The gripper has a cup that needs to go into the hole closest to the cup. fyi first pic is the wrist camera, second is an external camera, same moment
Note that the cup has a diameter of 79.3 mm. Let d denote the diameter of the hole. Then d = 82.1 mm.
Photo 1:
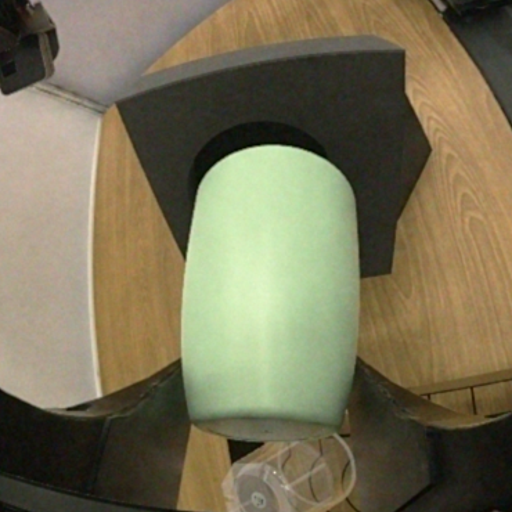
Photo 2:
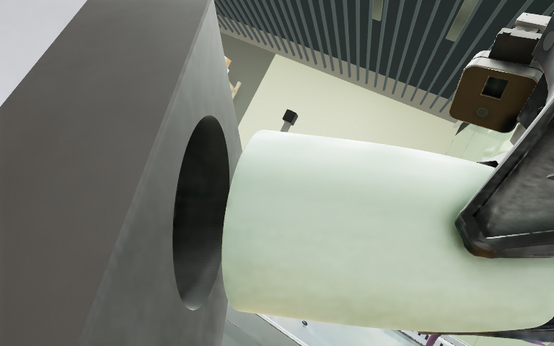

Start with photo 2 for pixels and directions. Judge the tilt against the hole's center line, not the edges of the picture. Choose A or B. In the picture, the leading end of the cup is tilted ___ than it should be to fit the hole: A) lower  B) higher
B
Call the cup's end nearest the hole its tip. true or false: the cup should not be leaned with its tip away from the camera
true
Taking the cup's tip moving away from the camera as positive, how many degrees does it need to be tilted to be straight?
-10.0°
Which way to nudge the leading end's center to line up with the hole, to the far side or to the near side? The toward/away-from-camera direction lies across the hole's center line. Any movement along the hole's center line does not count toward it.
near side
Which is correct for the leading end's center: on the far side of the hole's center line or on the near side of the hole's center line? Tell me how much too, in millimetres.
far side, 5 mm
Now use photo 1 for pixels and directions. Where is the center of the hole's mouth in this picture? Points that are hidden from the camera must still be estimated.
(262, 191)
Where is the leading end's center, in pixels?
(275, 211)
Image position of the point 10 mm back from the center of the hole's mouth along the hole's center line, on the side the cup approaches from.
(262, 201)
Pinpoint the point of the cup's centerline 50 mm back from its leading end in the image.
(270, 297)
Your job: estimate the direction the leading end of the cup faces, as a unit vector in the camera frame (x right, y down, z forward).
[0.01, -0.88, 0.48]
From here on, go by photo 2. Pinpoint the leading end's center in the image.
(257, 216)
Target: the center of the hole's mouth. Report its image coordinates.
(209, 208)
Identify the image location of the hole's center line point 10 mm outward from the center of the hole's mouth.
(232, 209)
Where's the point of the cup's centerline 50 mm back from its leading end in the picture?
(371, 230)
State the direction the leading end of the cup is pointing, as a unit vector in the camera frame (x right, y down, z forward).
[-0.97, -0.08, 0.23]
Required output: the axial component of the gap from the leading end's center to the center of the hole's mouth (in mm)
21 mm
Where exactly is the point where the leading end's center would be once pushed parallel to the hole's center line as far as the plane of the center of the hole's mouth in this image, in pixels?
(212, 214)
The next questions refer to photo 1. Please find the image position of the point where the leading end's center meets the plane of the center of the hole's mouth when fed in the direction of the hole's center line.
(272, 189)
